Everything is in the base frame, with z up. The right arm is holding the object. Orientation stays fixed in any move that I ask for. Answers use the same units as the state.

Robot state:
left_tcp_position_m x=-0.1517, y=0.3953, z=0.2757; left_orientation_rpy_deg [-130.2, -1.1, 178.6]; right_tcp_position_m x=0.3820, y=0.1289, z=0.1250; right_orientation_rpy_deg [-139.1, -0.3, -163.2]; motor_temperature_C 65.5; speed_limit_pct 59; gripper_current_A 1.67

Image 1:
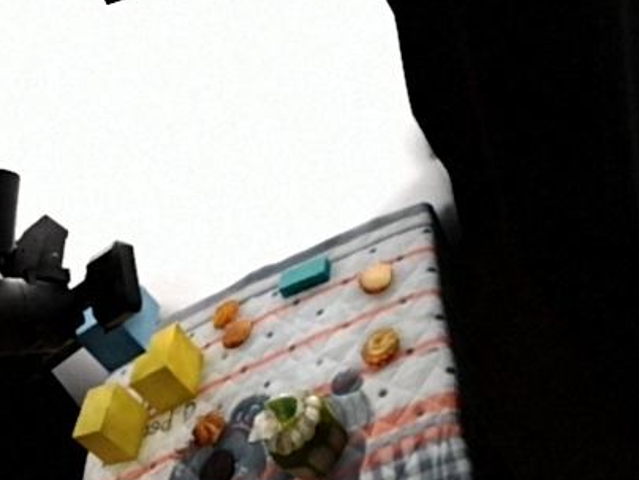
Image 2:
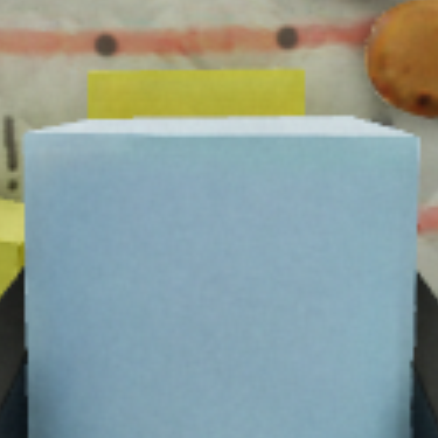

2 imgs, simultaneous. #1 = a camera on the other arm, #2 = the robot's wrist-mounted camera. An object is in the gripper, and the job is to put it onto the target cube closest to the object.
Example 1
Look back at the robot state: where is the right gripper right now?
x=0.3820, y=0.1289, z=0.1250
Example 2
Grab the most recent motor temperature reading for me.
65.5 C
